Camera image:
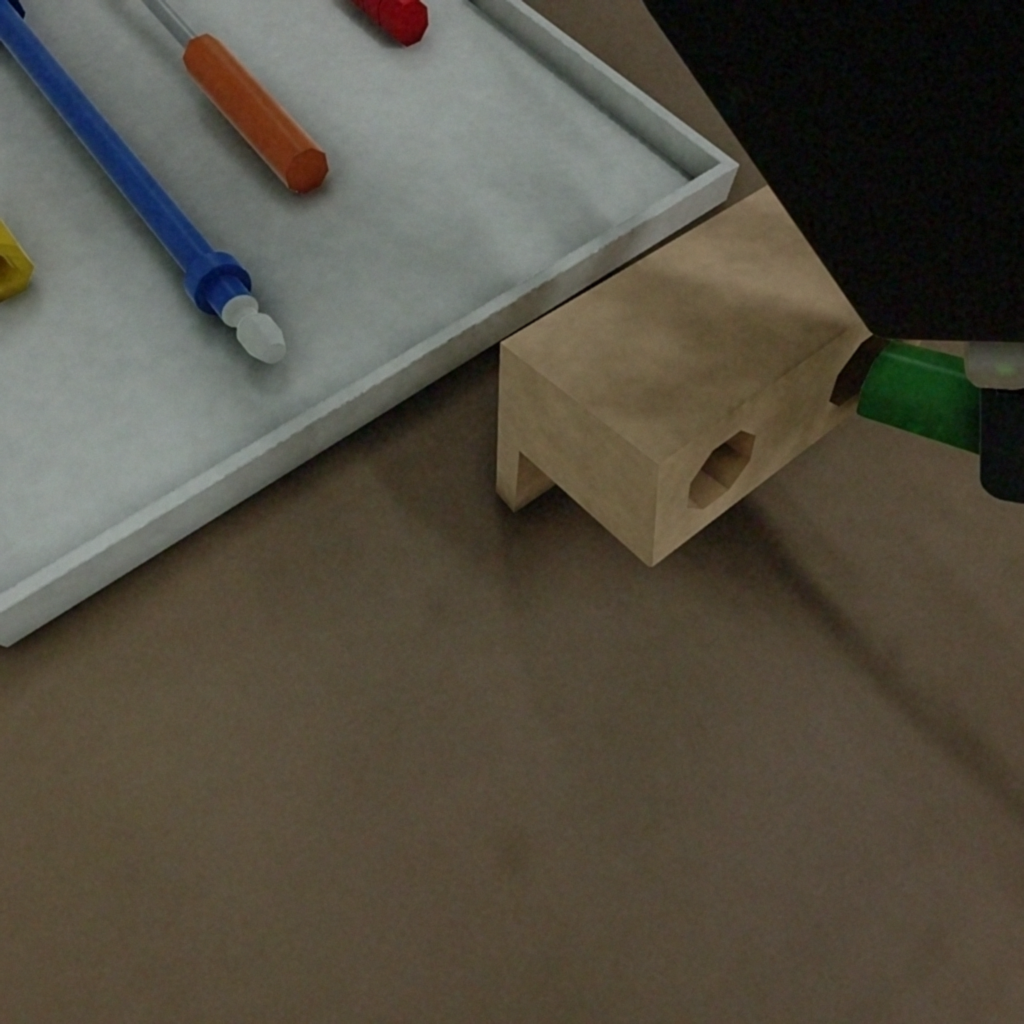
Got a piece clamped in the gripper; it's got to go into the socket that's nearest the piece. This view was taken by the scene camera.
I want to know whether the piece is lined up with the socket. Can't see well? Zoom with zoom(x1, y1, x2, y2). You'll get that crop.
zoom(770, 260, 1010, 500)
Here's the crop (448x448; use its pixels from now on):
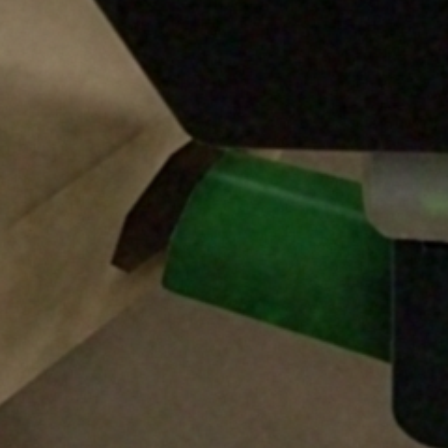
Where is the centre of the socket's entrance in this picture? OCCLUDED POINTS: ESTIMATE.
(169, 201)
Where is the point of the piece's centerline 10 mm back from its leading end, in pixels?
(305, 254)
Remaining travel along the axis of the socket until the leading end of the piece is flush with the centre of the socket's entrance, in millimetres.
2 mm
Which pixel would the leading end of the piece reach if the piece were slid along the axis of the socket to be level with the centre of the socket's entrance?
(177, 212)
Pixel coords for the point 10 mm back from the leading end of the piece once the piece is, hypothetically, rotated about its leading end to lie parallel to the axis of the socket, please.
(291, 274)
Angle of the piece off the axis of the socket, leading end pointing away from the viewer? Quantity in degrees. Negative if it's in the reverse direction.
-3
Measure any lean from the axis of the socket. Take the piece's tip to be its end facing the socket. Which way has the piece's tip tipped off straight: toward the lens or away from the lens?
Toward the lens, by 3°.
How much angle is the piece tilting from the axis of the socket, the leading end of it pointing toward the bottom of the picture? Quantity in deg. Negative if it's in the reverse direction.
12
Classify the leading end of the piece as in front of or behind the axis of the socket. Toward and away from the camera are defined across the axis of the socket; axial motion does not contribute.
behind
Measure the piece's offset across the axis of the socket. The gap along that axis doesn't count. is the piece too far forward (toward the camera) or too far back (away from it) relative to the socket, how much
too far back, 4 mm
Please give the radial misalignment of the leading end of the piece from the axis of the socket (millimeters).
4 mm
